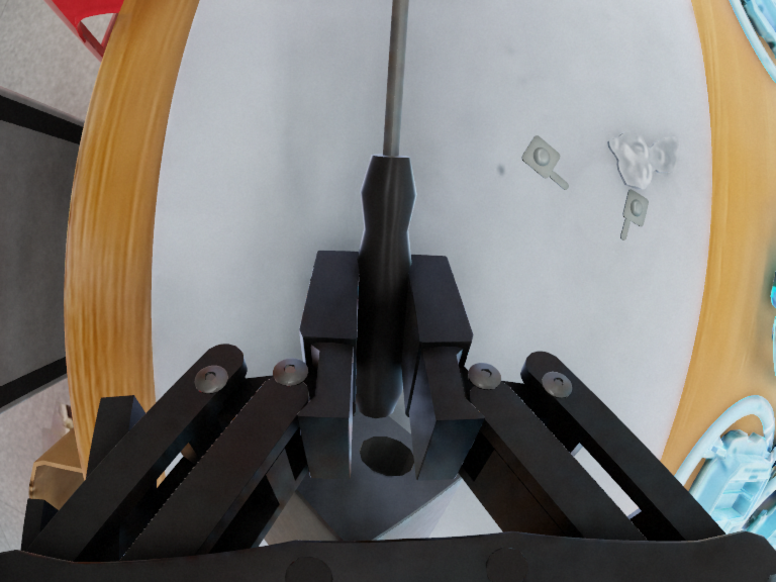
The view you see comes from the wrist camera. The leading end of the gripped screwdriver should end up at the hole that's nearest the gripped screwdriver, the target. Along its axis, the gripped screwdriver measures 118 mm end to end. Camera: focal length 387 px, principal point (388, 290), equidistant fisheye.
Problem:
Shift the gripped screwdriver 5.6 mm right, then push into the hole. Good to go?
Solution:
No. Tilt the gripped screwdriver's tail end 10.0° right and 7.0° farther from the camera, pivoting on its leading end. Then make that move, and push it straight in.
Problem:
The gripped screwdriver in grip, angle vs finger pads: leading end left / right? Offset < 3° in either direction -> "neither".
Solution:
neither
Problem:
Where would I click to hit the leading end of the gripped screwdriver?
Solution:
(375, 409)
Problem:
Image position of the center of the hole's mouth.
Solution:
(387, 455)
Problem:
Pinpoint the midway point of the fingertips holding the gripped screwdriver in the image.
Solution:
(380, 290)
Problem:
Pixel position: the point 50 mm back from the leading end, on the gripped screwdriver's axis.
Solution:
(390, 155)
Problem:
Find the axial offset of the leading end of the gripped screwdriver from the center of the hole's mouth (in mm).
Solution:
11.0 mm
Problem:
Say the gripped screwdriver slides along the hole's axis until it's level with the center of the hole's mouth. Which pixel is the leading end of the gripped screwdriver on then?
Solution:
(364, 446)
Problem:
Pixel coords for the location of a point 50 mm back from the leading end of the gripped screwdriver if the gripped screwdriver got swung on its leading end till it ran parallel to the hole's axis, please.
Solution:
(448, 164)
